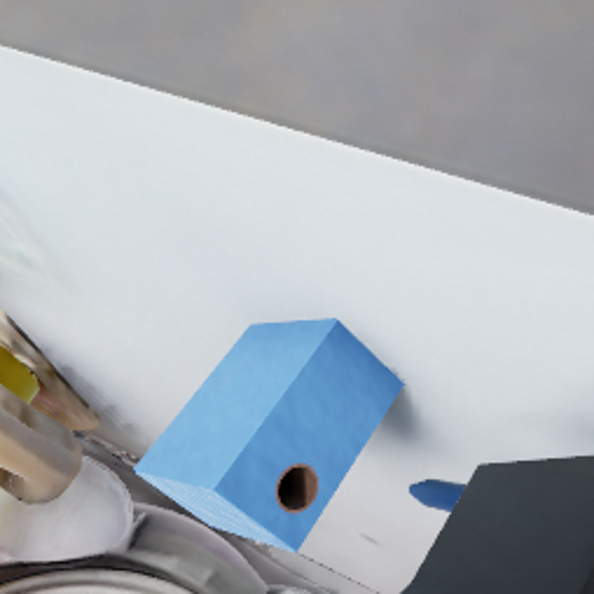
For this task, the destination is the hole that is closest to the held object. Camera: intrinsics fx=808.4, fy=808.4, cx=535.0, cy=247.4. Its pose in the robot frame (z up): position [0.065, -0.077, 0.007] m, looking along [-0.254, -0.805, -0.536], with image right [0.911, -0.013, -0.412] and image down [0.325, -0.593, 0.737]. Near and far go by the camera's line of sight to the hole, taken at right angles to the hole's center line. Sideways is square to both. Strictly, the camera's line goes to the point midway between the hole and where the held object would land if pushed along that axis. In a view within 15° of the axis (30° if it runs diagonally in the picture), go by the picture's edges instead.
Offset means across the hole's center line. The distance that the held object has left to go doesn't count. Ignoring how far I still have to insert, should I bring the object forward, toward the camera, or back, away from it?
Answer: I should bring it forward.

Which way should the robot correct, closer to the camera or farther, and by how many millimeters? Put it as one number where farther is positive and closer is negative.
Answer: -1.5 mm

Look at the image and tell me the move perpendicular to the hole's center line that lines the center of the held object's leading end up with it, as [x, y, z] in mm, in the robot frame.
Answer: [-0.2, 0.2, 3.4]

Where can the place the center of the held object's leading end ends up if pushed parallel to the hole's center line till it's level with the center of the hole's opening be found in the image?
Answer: [310, 471]

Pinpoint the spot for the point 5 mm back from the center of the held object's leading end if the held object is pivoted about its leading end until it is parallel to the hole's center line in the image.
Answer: [434, 493]

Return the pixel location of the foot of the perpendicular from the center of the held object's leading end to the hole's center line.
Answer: [399, 509]

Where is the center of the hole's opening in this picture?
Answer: [297, 488]

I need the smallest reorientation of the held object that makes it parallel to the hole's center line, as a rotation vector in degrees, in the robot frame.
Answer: [0, 0, 0]

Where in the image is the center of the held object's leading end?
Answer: [412, 489]

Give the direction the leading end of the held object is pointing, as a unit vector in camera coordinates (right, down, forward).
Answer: [-0.72, 0.08, 0.69]

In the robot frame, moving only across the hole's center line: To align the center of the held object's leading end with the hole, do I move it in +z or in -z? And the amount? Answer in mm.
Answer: +z, 3.4 mm

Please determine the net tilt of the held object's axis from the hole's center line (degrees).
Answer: 1°
